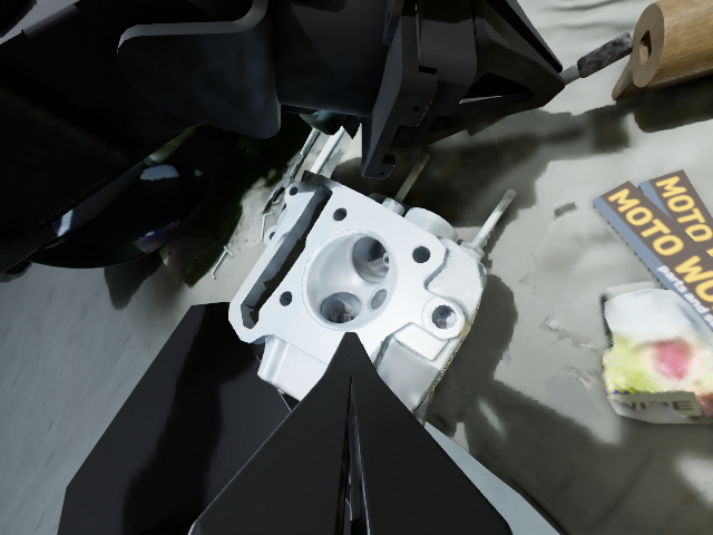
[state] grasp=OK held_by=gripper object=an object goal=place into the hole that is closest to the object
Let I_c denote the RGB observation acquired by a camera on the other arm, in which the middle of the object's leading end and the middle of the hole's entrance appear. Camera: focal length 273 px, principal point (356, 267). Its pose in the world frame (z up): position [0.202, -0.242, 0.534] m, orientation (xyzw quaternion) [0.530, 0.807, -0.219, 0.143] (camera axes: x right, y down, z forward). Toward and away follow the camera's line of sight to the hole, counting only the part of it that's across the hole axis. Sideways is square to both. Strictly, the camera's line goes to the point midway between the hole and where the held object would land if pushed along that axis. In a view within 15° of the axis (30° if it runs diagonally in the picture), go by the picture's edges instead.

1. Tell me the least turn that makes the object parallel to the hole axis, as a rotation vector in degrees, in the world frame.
[-20, -10, 0]

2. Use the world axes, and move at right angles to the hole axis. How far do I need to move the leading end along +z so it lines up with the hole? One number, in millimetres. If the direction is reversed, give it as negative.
-5

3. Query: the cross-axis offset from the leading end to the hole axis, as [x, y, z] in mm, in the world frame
[2.0, 0.9, -4.8]

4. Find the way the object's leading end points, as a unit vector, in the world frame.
[-0.40, 0.83, 0.38]

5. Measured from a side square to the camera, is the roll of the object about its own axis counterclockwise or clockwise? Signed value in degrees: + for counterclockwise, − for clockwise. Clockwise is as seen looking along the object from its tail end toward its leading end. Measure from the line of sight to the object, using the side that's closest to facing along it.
25

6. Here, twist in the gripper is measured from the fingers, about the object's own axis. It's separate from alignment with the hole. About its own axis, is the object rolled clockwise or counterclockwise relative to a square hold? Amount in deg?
14 degrees clockwise

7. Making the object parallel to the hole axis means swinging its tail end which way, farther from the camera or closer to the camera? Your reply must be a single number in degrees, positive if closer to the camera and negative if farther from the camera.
17

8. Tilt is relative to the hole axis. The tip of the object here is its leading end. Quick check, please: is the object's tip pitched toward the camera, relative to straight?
Yes

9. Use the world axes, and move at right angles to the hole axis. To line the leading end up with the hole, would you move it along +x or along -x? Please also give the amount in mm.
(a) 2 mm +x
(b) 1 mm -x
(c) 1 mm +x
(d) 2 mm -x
a

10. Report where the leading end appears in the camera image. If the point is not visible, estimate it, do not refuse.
(631, 40)

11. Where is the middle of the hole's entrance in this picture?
(645, 48)

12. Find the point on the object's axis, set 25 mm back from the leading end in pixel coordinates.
(566, 77)

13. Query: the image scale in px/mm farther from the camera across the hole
1.1

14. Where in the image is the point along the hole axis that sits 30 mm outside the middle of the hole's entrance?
(566, 74)

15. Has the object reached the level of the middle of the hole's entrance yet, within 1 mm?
No

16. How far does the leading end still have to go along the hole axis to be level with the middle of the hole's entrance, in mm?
6 mm

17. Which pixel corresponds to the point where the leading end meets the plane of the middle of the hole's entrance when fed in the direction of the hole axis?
(648, 34)
